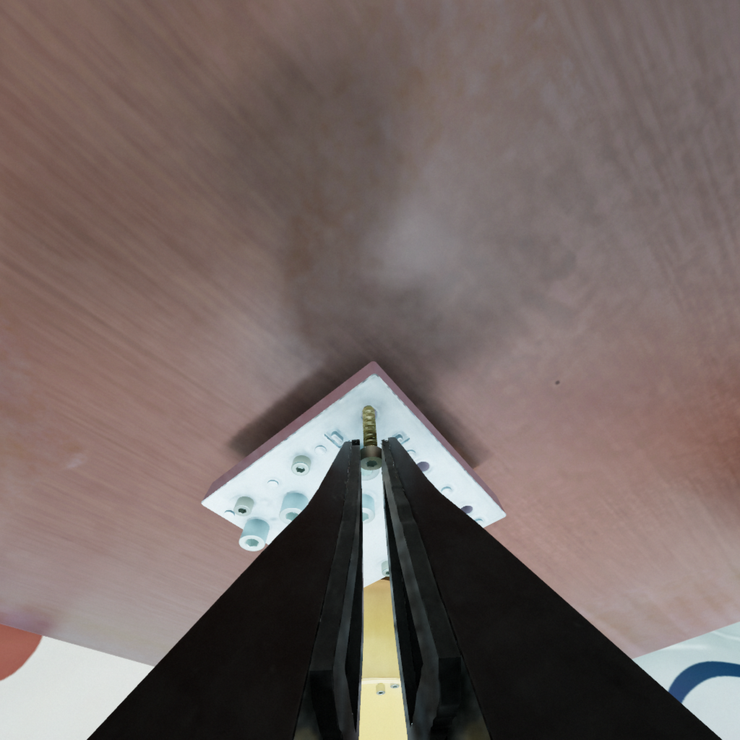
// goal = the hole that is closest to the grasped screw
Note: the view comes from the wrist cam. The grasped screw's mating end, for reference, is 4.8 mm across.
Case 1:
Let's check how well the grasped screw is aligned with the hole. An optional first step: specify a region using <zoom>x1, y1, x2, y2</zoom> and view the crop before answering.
<zoom>320, 350, 440, 470</zoom>
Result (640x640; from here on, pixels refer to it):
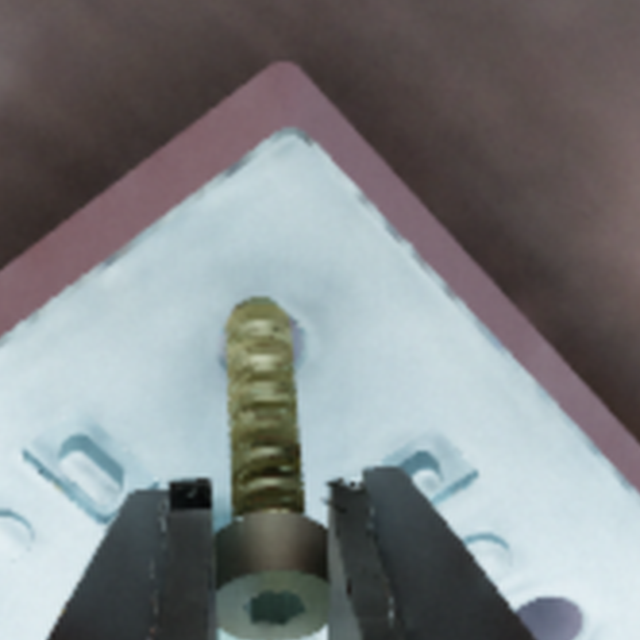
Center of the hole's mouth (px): (262, 346)
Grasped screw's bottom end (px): (256, 312)
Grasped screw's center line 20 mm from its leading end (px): (270, 545)
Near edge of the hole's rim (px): (260, 311)
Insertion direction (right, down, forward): [-0.04, -0.45, 0.89]
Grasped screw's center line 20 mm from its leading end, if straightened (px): (267, 495)
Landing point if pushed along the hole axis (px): (254, 282)
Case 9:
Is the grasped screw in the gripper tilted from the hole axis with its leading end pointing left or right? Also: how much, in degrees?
0°
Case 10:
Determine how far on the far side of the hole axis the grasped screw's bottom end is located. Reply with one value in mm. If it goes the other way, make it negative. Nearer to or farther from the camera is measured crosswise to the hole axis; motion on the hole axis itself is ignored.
-6.0
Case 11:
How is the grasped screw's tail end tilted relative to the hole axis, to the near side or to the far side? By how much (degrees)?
Far side, 13°
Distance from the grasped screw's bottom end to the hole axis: 6.0 mm
